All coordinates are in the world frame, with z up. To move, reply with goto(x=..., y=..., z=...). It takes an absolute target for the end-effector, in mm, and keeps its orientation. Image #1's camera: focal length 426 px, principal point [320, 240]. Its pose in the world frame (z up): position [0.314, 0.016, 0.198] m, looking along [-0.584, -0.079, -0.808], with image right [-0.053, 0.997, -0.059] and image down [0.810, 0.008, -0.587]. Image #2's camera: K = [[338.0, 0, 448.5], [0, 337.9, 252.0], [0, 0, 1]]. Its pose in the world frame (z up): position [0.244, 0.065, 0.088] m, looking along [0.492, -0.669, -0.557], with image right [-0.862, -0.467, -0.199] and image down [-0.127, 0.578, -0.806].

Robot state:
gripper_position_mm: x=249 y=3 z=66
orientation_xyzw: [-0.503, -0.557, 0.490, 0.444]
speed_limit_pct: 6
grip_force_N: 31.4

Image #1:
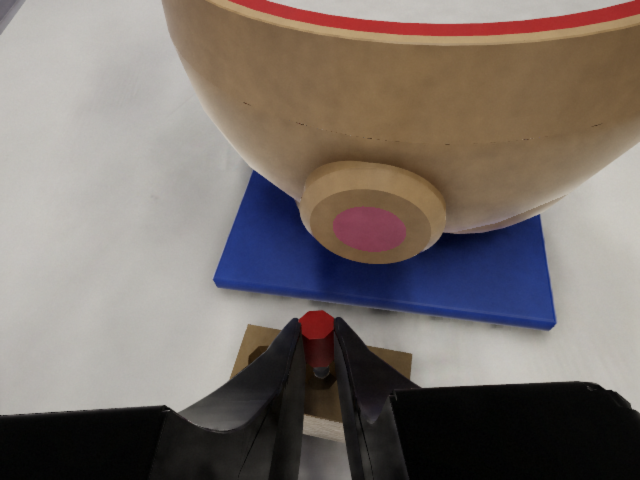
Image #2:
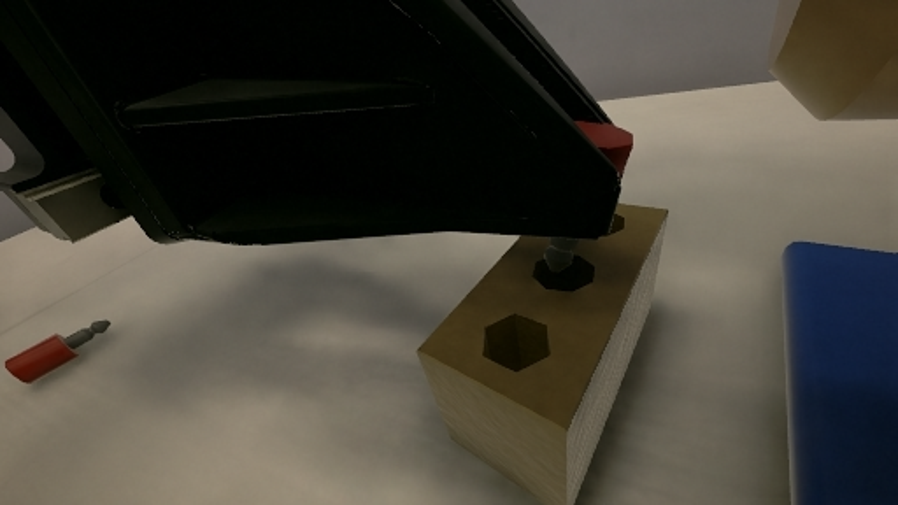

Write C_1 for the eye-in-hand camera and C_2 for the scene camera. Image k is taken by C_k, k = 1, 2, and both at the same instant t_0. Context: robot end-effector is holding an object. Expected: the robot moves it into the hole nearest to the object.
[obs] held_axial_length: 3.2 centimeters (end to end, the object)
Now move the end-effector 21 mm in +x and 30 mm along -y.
goto(x=270, y=-27, z=66)
